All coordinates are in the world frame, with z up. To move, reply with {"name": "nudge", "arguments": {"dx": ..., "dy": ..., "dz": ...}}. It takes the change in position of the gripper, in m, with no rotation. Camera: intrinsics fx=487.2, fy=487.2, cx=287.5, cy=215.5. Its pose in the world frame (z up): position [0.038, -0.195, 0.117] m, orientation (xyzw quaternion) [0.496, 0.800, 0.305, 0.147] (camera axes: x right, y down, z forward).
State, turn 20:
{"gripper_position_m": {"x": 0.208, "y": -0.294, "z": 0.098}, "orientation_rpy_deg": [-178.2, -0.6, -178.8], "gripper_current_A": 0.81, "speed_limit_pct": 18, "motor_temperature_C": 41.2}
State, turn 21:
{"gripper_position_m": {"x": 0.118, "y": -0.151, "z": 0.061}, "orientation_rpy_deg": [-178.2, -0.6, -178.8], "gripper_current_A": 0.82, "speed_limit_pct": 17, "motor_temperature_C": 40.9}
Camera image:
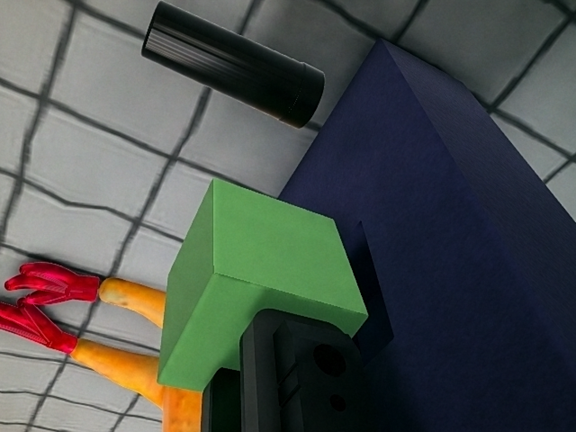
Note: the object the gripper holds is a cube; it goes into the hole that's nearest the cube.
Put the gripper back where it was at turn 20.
{"name": "nudge", "arguments": {"dx": 0.090, "dy": -0.143, "dz": 0.037}}
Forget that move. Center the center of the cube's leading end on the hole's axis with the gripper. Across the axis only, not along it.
{"name": "nudge", "arguments": {"dx": 0.000, "dy": 0.000, "dz": 0.001}}
